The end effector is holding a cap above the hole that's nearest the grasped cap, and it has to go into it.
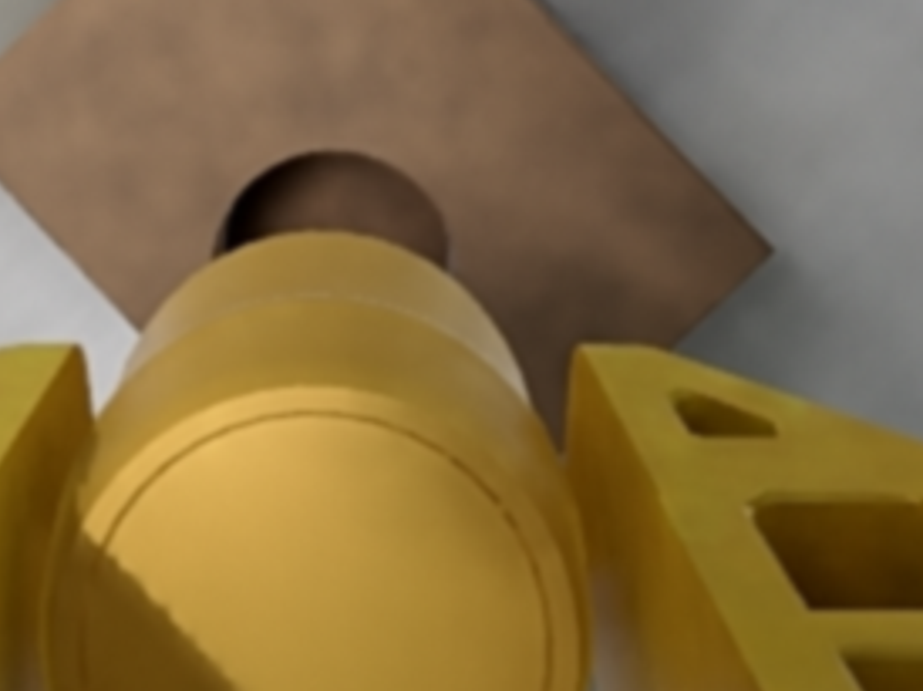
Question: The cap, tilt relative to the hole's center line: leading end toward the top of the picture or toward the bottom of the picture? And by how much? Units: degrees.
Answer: Up, 1°
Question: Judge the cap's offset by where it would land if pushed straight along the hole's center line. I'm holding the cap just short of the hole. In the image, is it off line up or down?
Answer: up
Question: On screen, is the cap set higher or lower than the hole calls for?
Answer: higher
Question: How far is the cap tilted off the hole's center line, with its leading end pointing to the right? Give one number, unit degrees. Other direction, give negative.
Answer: -1
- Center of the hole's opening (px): (333, 273)
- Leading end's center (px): (321, 436)
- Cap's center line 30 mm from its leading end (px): (315, 616)
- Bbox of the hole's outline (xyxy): [210, 150, 456, 397]
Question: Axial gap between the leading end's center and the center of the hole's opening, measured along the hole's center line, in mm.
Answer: Can't tell exactly from nearly end-on: roughly 76 to 98 mm. A side view would settle it.
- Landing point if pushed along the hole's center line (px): (341, 232)
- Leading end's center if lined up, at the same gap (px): (306, 513)
